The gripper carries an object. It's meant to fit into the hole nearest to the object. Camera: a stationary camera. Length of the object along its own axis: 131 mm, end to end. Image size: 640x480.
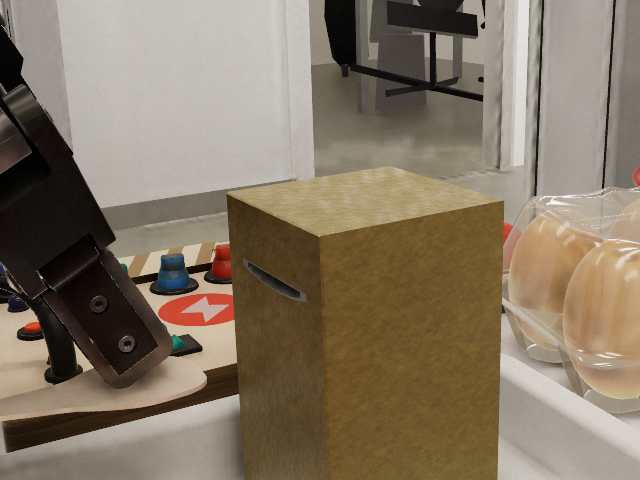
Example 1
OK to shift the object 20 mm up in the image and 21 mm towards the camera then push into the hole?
Not yet. Swing the object's back end 4° down in the image and 3° towards the camera, pivoting on its leading end. Then make that move, and slide it straight in.
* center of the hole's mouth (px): (273, 282)
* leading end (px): (201, 371)
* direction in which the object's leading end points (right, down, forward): [0.90, -0.11, 0.42]
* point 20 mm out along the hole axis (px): (207, 296)
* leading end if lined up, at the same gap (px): (210, 295)
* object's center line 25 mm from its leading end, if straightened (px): (118, 392)
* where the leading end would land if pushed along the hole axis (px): (260, 356)
